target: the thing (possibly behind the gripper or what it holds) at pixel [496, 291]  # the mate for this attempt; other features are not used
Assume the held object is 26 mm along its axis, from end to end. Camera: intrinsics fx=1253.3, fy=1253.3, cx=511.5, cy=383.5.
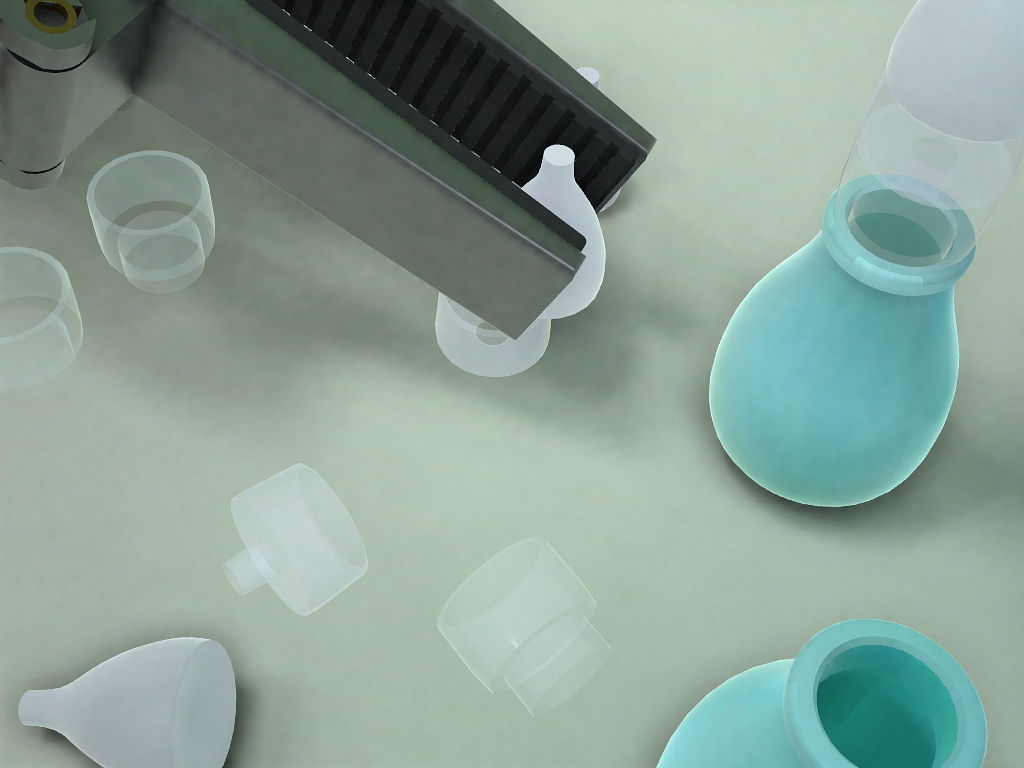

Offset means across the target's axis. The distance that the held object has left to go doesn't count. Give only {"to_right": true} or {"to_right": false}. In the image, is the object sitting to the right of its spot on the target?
{"to_right": true}
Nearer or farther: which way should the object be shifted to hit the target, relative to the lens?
Farther
